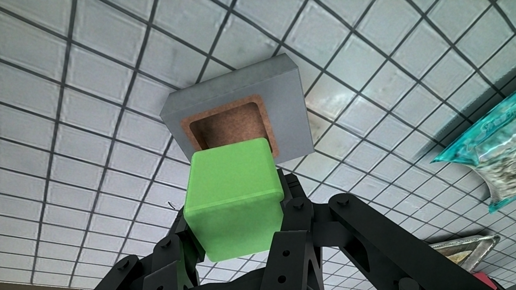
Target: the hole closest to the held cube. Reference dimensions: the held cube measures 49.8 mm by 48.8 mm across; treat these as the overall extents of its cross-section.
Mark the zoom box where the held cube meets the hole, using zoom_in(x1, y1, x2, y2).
zoom_in(150, 80, 360, 290)
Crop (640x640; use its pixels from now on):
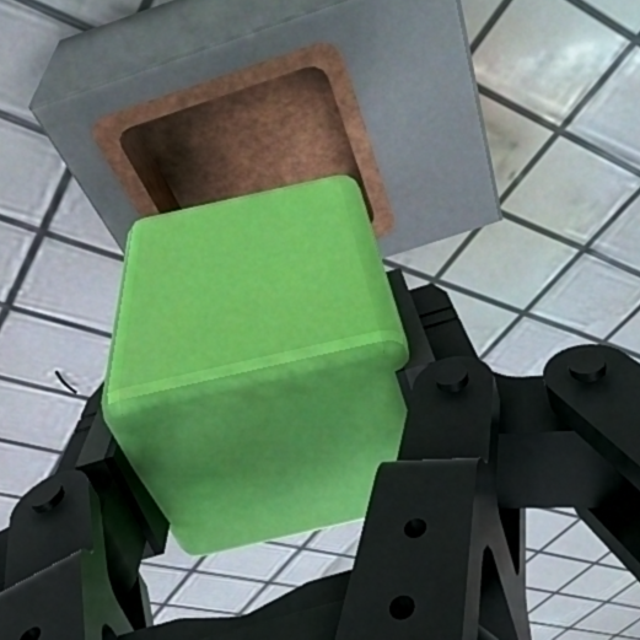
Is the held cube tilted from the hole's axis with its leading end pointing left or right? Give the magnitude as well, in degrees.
0°
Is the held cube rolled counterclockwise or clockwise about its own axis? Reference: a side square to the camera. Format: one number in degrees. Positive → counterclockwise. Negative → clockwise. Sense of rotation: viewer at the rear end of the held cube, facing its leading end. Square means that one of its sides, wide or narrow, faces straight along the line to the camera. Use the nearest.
9
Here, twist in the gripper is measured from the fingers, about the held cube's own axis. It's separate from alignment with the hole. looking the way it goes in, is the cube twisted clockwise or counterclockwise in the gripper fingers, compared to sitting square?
clockwise
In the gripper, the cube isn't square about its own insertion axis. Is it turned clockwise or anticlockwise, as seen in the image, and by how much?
clockwise, 6°
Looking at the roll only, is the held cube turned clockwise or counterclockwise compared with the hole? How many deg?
clockwise, 7°
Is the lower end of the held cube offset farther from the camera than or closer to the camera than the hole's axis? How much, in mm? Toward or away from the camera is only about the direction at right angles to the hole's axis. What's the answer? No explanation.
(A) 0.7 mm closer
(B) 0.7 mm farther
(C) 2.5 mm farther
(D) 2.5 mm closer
C
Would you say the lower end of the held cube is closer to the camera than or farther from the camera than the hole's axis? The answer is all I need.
farther
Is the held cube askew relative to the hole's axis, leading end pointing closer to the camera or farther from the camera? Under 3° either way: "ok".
ok
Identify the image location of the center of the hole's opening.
(255,182)
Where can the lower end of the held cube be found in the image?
(265,273)
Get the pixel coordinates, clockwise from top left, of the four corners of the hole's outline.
(113,133), (322,61), (377,224), (199,282)
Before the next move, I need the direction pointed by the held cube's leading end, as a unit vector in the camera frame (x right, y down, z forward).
[-0.14, -0.57, 0.81]
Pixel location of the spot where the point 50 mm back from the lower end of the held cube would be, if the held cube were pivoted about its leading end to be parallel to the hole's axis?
(281,463)
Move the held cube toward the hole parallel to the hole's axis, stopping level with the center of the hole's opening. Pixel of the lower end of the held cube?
(258,189)
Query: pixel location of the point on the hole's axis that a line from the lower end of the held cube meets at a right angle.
(262,266)
